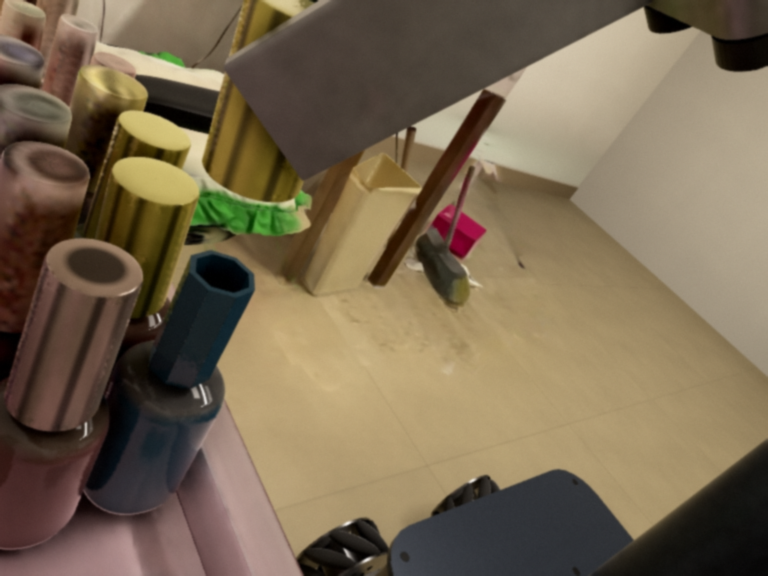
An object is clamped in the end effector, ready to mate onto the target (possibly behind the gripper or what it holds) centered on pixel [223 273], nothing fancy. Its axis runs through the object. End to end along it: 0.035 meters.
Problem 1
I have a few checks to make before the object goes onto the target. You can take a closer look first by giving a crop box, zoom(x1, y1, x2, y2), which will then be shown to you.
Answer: zoom(0, 0, 410, 410)
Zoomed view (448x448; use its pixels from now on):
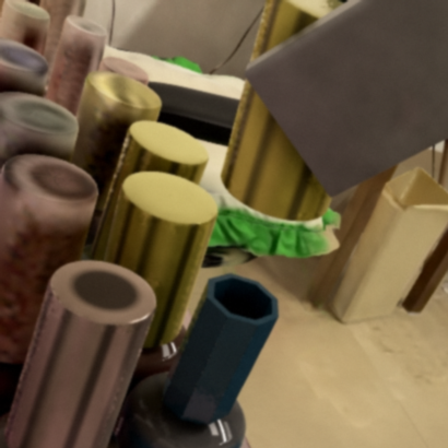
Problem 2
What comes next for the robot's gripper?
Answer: Swing the object's top 6° right, pivoting on its leading end. Shift the object 3.1 mm right and 2.1 mm closer to the camera. Then push it straight on.
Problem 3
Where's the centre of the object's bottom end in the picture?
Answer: x=275, y=192
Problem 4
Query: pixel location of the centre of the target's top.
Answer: x=243, y=298
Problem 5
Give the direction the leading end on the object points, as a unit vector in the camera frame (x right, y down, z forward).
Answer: [-0.39, 0.77, 0.51]
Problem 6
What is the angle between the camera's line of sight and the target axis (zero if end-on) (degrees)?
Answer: 55
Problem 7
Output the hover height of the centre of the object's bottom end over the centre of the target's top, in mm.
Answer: 24.4
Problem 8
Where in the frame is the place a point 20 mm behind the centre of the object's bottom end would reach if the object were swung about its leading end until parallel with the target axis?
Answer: x=317, y=99
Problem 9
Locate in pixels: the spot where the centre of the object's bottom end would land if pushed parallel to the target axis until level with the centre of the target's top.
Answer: x=232, y=287
